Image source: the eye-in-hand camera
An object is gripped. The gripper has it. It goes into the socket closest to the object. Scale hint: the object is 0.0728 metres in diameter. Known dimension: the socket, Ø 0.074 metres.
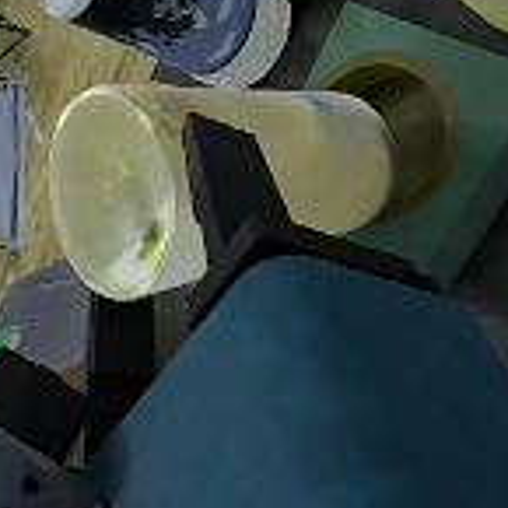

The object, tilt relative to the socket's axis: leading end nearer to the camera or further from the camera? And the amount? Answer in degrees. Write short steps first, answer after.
Leading end at (330, 162)
50 mm back along its center line: (273, 170)
If it were straight, that would be at (272, 154)
The difference has a component of 3.3 px nearer to the camera
At about 1.75 px/mm, that's 3.3 / 1.75 = 1.9 mm
Its back end leans asin(1.9 / 50) = 2° that way, so its leading end points further from the camera
So: further, 2°

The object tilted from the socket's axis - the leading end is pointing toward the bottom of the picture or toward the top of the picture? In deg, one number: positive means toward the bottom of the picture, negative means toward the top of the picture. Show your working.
Leading end at (330, 162)
50 mm back along its center line: (273, 170)
If it were straight, that would be at (272, 154)
The difference has a component of 15.7 px toward the bottom of the picture
At about 2.17 px/mm, that's 15.7 / 2.17 = 7.2 mm
Its back end leans asin(7.2 / 50) = 8° that way, so its leading end points toward the top of the picture
So: -8

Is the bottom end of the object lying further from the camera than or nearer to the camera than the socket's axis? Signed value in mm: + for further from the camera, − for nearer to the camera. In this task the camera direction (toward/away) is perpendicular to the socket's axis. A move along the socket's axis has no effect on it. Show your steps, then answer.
Leading end at (330, 162), socket at (368, 136)
Gap along the axis ≈ 8.2 mm
Pushed straight in, it lands at (338, 163)
Its miss has a component of 23.7 px further from the camera
Scale that way ≈ 1.74 px/mm
Offset = 23.7 / 1.74 = 13.6 mm
So: 13.6

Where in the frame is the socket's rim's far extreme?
(308, 126)

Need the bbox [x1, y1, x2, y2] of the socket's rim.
[306, 64, 444, 208]

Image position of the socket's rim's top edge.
(384, 64)

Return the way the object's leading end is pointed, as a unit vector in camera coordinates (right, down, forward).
[0.72, -0.08, 0.69]
